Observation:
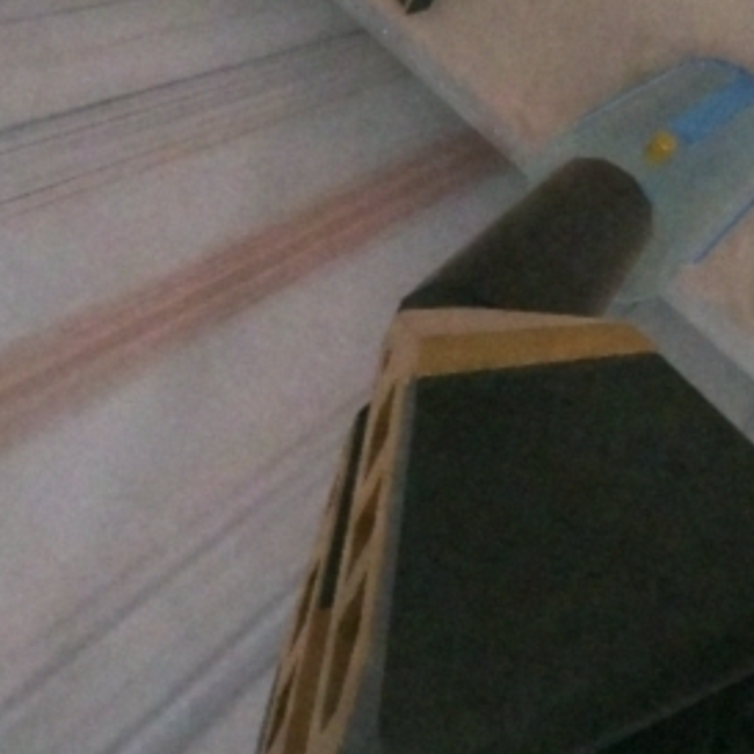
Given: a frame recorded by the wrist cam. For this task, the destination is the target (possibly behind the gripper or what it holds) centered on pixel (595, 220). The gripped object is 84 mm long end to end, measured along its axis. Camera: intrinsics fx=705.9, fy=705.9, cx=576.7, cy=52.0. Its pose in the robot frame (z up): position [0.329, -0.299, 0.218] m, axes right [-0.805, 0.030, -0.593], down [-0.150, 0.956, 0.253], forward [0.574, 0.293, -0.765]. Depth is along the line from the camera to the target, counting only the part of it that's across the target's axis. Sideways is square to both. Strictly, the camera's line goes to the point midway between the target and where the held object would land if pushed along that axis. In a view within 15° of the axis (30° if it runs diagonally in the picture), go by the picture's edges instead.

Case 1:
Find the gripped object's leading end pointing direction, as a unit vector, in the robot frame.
[0.25, 0.09, -0.96]
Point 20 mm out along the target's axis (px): (550, 254)
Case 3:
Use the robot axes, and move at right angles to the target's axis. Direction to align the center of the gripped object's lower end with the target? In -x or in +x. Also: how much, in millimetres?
+x, 4 mm
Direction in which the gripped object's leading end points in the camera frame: [0.37, -0.20, 0.91]
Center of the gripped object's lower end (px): (595, 214)
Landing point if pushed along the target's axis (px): (606, 206)
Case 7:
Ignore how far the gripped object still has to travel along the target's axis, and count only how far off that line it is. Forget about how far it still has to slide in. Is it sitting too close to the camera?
Yes
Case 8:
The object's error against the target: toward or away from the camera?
Toward
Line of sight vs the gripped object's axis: 32 degrees
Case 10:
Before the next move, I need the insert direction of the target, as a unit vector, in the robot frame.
[0.00, 0.00, -1.00]
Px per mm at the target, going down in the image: 3.7
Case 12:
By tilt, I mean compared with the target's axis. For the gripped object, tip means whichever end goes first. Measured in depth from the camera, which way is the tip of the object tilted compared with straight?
Away from the camera
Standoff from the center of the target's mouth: 5 mm
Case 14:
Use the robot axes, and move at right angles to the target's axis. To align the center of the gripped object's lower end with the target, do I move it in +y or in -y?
+y
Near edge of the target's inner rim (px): (645, 182)
